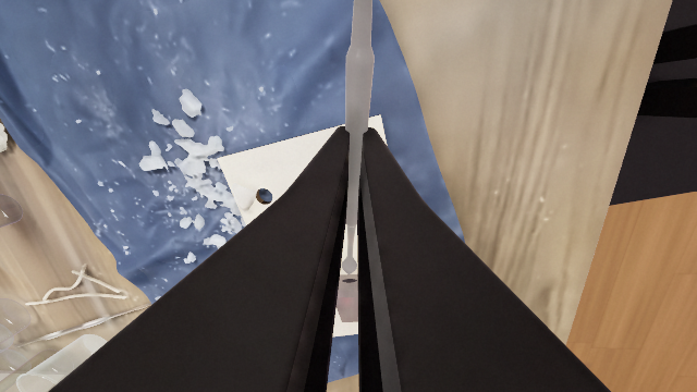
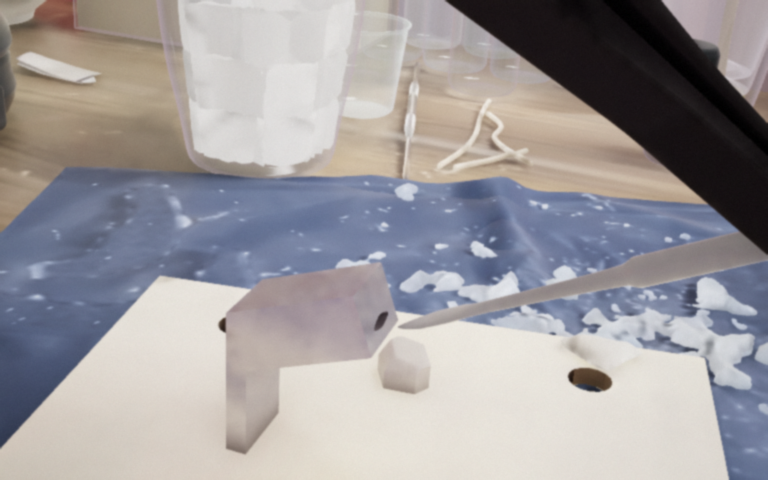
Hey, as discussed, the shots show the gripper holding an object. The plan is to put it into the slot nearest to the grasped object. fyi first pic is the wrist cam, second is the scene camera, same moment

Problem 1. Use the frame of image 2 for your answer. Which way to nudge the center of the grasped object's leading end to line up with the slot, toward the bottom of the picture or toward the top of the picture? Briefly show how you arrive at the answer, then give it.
Leading end at (398, 327), slot at (381, 320)
Gap along the axis ≈ 3.2 mm
Pushed straight in, it lands at (383, 328)
Its miss has a component of 8.4 px toward the bottom of the picture
Scale that way ≈ 5.1 px/mm
Offset = 8.4 / 5.1 = 1.6 mm
Answer: up
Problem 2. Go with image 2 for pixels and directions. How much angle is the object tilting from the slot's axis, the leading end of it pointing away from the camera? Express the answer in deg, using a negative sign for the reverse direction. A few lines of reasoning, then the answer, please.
If it were straight, the object would be seen about 67° from end-on
It's seen about 54° from end-on
Its tail end leans 67 - 54 = 13° nearer to the camera, so its leading end points further from the camera
Answer: 13
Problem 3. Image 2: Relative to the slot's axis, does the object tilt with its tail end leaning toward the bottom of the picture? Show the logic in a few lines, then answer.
Leading end at (398, 327)
50 mm back along its center line: (635, 275)
If it were straight, that would be at (657, 296)
The difference has a component of 23.5 px toward the top of the picture
At about 5.86 px/mm, that's 23.5 / 5.86 = 4.0 mm
Its tail end leans asin(4.0 / 50) = 5° that way, so its leading end points toward the bottom of the picture
Answer: no
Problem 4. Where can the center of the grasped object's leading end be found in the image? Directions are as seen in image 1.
(348, 274)
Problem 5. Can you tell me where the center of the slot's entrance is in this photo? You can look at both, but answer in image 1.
(349, 280)
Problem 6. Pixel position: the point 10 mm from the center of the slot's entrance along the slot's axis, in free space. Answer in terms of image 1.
(346, 270)
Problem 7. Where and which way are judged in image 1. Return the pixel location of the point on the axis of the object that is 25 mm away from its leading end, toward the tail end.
(350, 251)
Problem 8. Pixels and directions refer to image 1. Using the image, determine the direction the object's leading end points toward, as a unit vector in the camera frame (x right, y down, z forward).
[-0.02, 0.64, 0.77]
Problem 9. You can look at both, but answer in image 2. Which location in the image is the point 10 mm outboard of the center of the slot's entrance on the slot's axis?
(428, 314)
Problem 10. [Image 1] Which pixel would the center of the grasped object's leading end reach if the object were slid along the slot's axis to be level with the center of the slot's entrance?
(349, 277)
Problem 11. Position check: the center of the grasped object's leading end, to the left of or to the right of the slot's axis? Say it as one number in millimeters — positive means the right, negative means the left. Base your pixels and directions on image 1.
0.6
